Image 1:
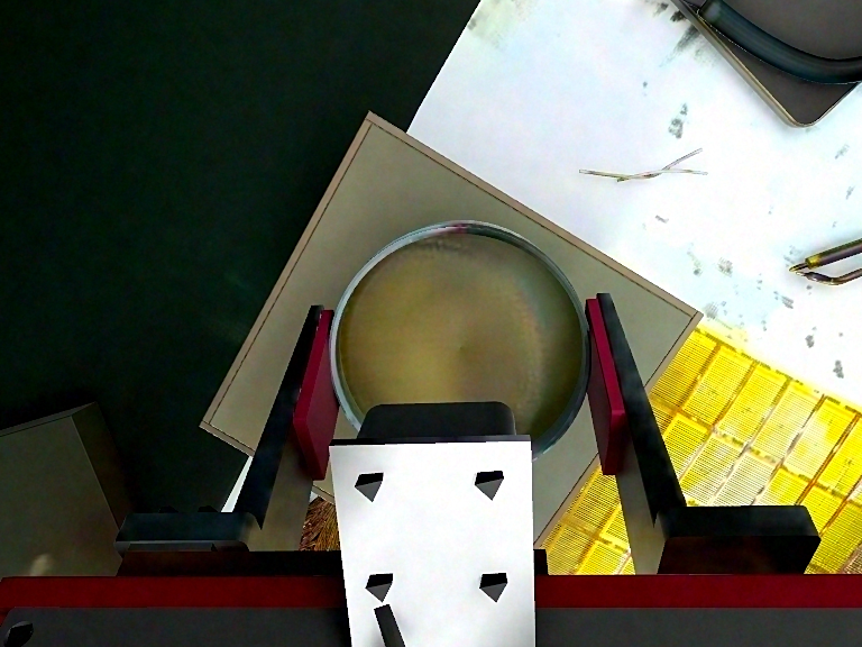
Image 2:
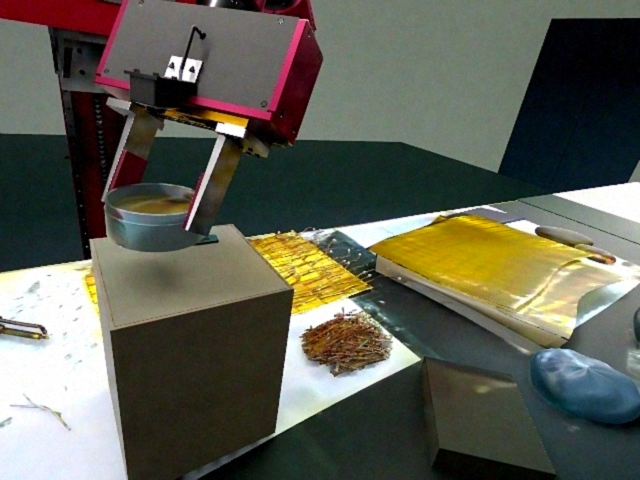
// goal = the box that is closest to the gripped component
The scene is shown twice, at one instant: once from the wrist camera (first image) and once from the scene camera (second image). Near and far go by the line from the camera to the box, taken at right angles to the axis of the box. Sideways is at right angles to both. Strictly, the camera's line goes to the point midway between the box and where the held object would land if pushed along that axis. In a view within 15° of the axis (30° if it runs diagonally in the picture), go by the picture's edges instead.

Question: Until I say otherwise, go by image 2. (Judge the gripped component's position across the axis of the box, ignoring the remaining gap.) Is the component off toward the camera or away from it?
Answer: toward

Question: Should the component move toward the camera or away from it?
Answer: away

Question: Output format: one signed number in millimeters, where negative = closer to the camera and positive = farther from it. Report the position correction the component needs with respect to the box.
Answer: 8

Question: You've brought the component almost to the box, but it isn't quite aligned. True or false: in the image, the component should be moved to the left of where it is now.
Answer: False
